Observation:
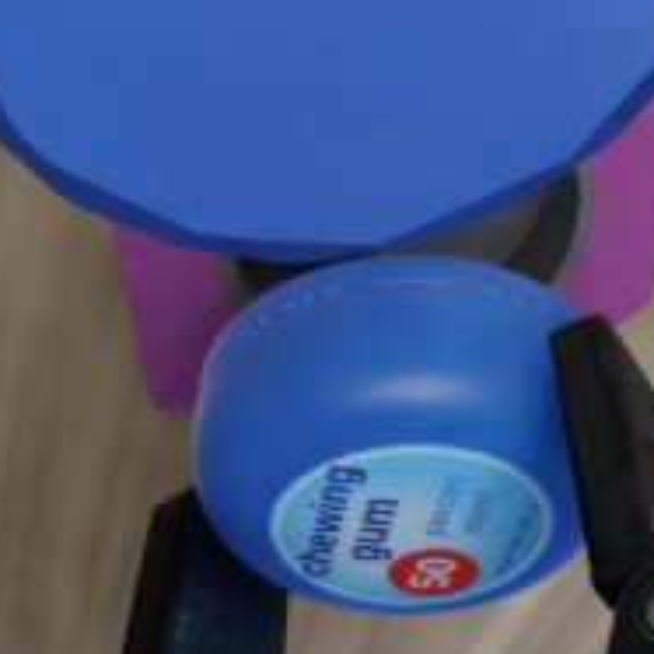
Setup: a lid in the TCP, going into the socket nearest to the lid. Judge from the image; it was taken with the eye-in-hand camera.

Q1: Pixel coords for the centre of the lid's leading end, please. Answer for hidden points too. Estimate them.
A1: (408, 406)
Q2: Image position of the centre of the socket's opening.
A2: (414, 241)
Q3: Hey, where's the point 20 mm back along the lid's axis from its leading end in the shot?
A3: (413, 527)
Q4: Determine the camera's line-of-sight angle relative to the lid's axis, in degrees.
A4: 47.2°
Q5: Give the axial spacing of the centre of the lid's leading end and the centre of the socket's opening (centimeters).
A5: 3.45 cm
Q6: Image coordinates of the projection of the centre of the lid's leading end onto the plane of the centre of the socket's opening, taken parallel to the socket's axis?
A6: (345, 251)
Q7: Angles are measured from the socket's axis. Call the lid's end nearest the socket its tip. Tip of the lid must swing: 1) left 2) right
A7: 1
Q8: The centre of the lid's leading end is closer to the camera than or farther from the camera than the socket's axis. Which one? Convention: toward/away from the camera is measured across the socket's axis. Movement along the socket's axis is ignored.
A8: closer
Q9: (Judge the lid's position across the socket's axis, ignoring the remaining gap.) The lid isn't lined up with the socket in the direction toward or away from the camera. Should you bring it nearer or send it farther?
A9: Farther
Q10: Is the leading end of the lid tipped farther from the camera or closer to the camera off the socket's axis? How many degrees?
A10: farther, 4.6°
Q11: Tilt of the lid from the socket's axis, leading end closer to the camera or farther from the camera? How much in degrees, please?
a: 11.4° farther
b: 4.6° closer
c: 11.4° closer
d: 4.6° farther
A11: d
